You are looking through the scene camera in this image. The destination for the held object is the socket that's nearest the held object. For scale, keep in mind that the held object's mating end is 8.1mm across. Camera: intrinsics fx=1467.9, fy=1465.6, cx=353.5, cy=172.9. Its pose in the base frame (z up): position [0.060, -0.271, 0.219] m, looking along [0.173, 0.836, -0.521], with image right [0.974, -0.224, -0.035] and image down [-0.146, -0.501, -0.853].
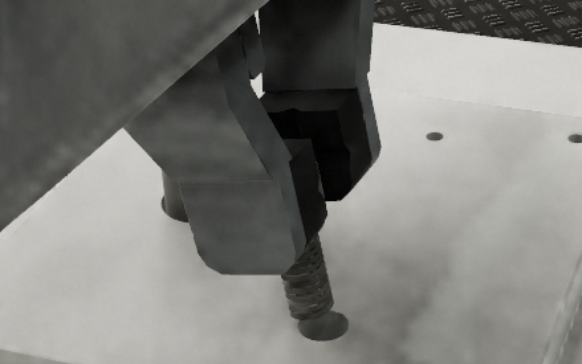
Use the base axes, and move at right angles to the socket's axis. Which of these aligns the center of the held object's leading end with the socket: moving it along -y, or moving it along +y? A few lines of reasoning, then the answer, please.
Move right ≈ 1.8 mm, along [0.99, -0.17, 0.00]
Move farther from the camera ≈ -3.0 mm, along [0.17, 0.99, 0.00]
y: 1.8 × -0.17 + -3.0 × 0.99 = -3.3 mm
Answer: -y

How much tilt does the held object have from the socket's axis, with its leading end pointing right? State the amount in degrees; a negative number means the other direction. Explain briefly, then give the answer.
Leading end at x=312, y=309
10 mm back along its center line: x=301, y=260
If it were straight, that would be at x=309, y=263
The difference has a component of 8.2 px left
At about 5.69 px/mm, that's 8.2 / 5.69 = 1.4 mm
Its upper end leans asin(1.4 / 10) = 8° that way, so its leading end points right
Answer: 8

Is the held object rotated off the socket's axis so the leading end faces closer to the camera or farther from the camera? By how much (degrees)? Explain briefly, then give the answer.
Leading end at x=312, y=309
10 mm back along its center line: x=301, y=260
If it were straight, that would be at x=309, y=263
The difference has a component of 4.1 px farther from the camera
At about 3.24 px/mm, that's 4.1 / 3.24 = 1.3 mm
Its upper end leans asin(1.3 / 10) = 7° that way, so its leading end points closer to the camera
Answer: 7° closer

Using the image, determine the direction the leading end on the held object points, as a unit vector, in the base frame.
[0.12, -0.15, -0.98]

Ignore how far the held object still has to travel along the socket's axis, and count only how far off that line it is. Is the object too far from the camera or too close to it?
Too far from the camera, by 3.0 mm.

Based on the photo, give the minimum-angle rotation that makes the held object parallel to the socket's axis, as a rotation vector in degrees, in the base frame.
[9, 7, 0]

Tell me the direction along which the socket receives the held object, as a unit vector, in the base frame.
[0.00, 0.00, -1.00]
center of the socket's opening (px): x=323, y=324
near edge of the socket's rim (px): x=324, y=340
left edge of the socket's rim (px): x=298, y=326
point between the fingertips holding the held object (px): x=300, y=223
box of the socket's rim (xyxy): [298, 310, 348, 340]
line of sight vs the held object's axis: 61°
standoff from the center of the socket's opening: 1.4 mm
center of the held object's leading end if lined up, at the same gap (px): x=323, y=318
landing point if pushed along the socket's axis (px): x=312, y=315
